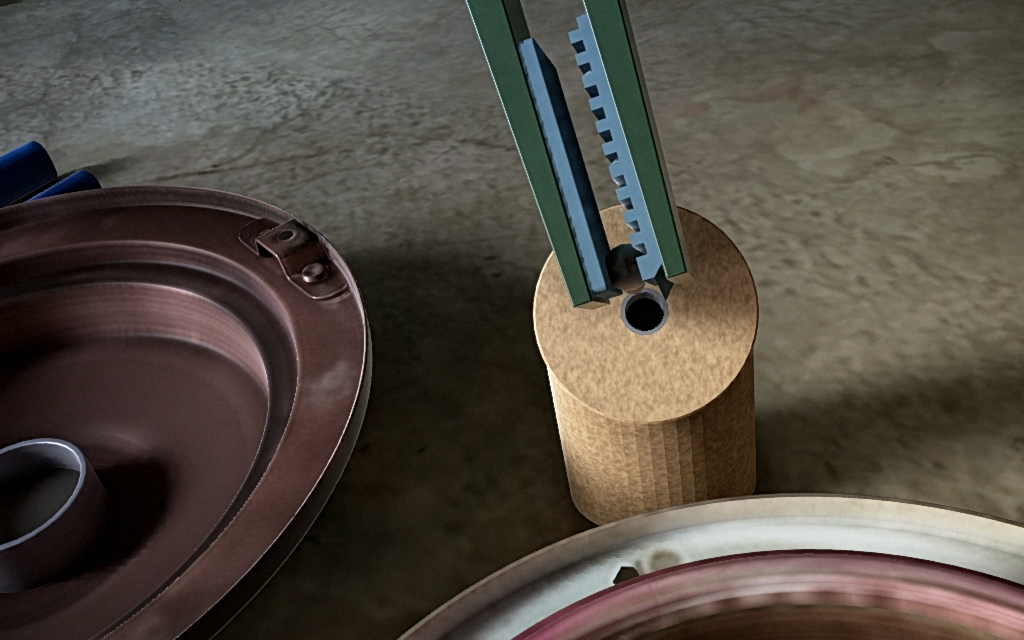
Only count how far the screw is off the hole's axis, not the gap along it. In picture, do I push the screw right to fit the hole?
Yes
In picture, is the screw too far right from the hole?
No
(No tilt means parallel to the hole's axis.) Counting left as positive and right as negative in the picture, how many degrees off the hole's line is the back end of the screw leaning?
3°
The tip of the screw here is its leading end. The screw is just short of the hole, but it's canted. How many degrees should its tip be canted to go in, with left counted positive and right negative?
+3°
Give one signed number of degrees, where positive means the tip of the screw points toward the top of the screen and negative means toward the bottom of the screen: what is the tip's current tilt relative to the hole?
-4
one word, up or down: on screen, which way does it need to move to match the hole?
down
